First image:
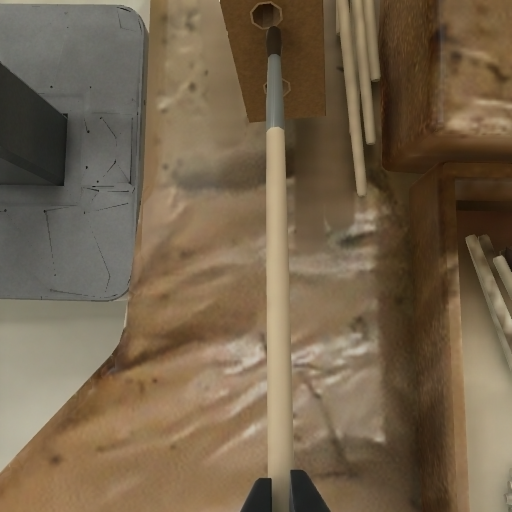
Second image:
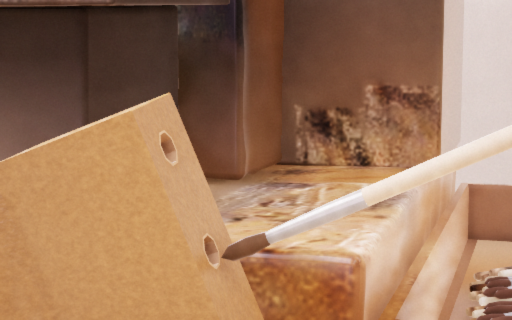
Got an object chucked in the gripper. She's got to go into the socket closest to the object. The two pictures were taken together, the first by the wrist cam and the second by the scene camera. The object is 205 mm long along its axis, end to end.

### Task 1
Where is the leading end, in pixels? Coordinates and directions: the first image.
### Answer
(273, 25)
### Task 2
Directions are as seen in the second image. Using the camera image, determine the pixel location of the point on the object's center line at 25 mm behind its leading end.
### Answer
(287, 230)
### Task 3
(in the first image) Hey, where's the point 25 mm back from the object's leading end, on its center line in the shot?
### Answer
(274, 72)
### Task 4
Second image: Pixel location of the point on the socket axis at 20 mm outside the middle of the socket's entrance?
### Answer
(266, 233)
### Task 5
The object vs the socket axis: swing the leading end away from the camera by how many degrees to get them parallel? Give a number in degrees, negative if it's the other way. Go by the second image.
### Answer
0
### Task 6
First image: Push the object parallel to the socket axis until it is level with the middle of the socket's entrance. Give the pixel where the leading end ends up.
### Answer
(273, 23)
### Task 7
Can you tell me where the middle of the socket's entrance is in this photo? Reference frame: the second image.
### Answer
(211, 251)
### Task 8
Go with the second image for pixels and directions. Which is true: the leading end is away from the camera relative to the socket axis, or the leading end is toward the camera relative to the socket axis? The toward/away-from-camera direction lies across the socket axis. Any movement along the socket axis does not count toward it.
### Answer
away
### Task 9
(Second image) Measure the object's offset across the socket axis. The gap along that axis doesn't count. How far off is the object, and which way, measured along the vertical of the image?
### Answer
3.1 mm toward the bottom
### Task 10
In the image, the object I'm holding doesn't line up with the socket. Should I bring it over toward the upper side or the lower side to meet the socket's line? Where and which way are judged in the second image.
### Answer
upper
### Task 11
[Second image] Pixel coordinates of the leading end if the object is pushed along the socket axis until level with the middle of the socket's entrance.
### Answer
(217, 258)
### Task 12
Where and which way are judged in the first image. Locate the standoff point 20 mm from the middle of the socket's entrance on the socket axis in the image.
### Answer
(266, 56)
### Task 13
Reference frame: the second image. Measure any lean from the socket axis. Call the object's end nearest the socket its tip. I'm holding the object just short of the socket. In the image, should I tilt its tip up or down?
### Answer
Up
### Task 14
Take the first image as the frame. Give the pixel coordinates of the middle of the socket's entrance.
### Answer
(266, 15)
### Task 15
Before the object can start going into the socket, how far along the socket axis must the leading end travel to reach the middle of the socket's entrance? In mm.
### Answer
1.2 mm
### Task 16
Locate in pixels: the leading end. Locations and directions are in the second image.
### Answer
(220, 257)
